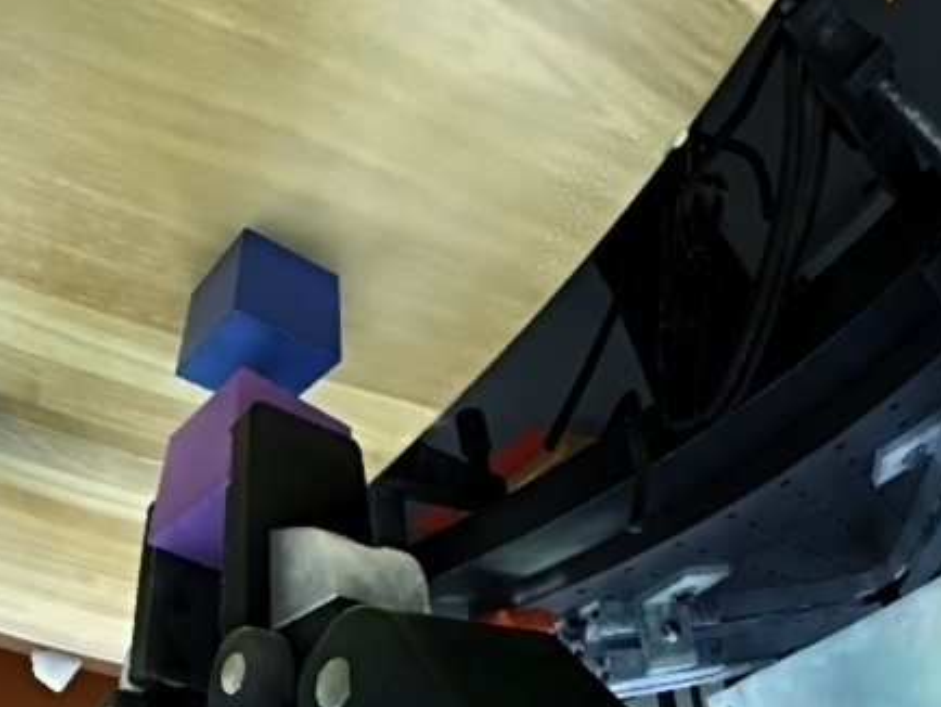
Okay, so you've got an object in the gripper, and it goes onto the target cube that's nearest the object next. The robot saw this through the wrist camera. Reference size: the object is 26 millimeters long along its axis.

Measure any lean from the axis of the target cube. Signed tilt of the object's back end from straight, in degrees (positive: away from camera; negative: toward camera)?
-8°
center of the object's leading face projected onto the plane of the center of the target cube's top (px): (263, 372)

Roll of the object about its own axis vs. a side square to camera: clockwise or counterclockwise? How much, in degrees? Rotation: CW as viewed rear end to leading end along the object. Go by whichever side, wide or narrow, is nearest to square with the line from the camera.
clockwise, 33 degrees

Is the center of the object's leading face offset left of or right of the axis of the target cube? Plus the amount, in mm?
right, 2 mm

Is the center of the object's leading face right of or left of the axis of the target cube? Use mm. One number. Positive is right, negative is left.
+2
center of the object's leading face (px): (258, 432)
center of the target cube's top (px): (256, 369)

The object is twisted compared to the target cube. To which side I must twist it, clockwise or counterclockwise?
Counterclockwise

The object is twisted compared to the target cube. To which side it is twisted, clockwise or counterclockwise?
Clockwise
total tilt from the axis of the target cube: 8 degrees
